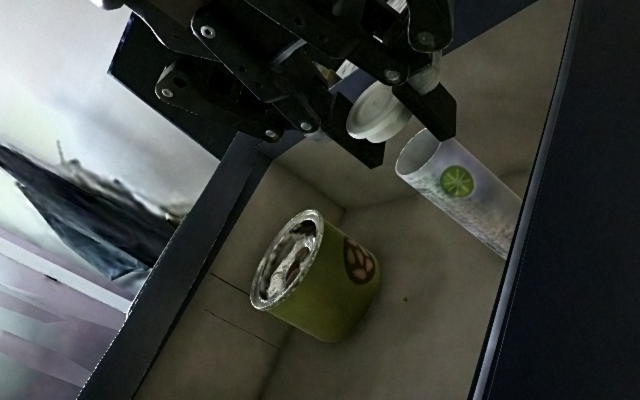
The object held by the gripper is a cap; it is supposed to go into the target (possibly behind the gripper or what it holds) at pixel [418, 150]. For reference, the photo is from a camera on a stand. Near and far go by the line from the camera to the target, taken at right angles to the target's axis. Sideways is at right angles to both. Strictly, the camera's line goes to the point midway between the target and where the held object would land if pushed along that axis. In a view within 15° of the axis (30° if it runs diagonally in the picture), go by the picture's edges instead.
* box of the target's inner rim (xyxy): [397, 126, 441, 175]
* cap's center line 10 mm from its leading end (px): [376, 104]
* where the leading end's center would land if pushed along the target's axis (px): [422, 146]
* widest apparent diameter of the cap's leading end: 62 px
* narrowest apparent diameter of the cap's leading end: 29 px
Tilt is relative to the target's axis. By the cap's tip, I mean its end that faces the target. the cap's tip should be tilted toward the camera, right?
yes
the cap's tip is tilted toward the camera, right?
no
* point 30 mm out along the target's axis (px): [372, 111]
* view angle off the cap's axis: 61°
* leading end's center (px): [390, 118]
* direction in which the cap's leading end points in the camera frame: [0.69, 0.53, 0.49]
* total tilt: 9°
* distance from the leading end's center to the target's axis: 3 mm
